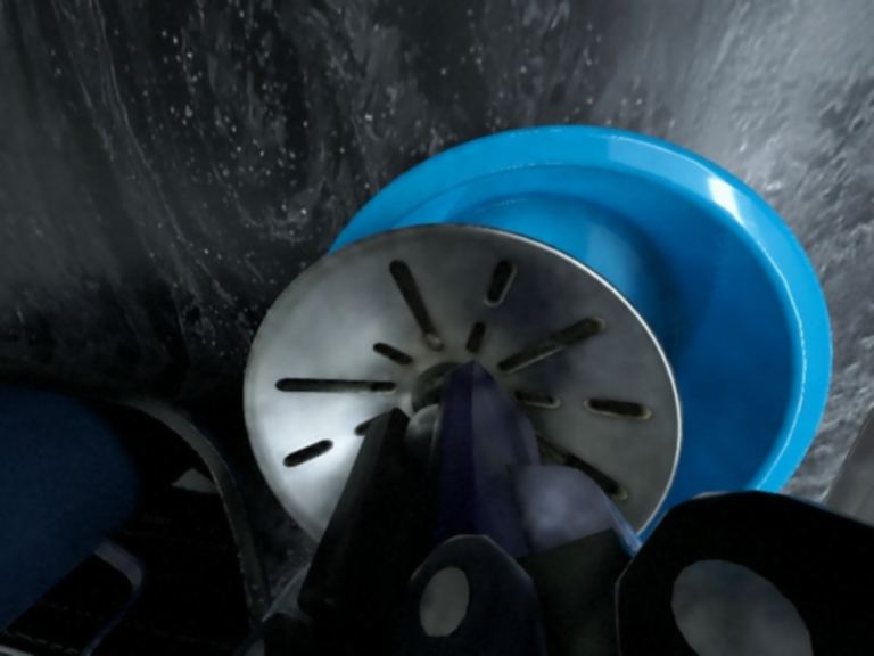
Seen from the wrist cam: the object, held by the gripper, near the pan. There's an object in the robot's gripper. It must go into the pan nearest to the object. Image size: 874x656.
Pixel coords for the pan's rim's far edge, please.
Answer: (516, 569)

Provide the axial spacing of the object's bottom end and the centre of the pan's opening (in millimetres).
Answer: 1.6 mm

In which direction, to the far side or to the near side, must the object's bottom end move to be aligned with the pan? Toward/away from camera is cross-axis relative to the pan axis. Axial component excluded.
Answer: Far side

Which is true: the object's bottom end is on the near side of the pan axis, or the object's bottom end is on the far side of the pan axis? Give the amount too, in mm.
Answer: Near side, 1.8 mm

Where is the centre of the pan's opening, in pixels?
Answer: (530, 408)

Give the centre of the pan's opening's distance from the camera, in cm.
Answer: 9.0 cm

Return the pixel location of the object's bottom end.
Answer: (454, 399)

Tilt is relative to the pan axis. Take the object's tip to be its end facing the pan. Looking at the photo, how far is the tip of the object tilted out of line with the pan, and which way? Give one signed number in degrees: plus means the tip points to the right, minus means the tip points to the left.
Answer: -1.5°

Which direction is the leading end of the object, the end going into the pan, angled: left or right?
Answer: left

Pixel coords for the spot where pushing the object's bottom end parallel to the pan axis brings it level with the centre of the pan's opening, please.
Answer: (455, 395)

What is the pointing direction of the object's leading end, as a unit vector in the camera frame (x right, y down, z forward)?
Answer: [0.14, -0.33, 0.93]

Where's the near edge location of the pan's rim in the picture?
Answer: (551, 162)
